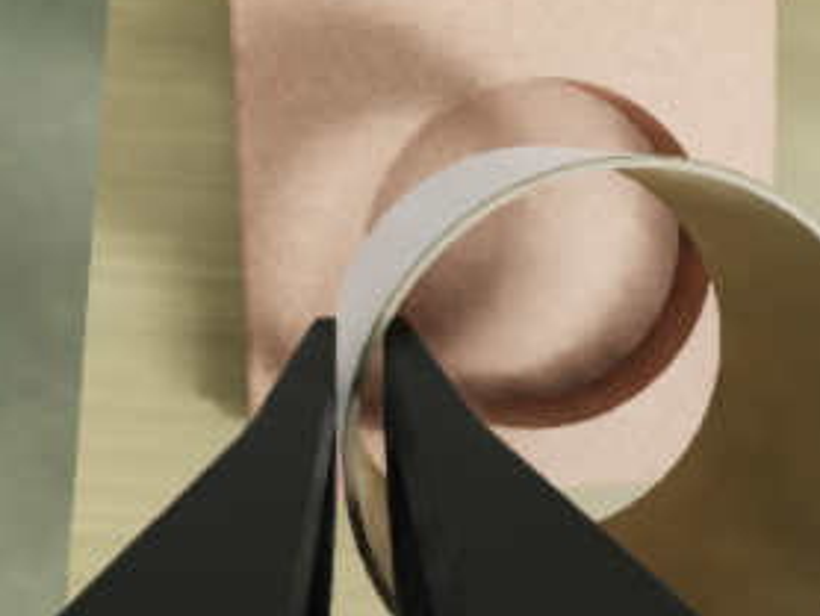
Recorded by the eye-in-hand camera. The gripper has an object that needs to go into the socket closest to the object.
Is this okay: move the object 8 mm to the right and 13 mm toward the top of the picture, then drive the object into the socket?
Yes. It's already straight, so go ahead.
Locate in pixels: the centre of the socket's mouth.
(541, 256)
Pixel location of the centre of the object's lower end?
(533, 347)
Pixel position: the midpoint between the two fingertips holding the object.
(359, 347)
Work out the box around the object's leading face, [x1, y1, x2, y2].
[331, 146, 727, 542]
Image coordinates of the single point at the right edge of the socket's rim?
(713, 254)
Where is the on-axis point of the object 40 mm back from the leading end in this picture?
(612, 425)
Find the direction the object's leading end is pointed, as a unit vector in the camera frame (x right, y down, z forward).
[-0.08, -0.06, 1.00]
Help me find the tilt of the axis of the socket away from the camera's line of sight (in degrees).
20 deg
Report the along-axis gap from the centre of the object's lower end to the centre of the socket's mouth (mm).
23 mm
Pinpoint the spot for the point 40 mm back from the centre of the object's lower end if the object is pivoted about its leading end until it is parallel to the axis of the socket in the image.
(610, 433)
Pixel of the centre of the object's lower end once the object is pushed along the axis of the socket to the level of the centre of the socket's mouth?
(504, 315)
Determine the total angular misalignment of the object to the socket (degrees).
2 deg
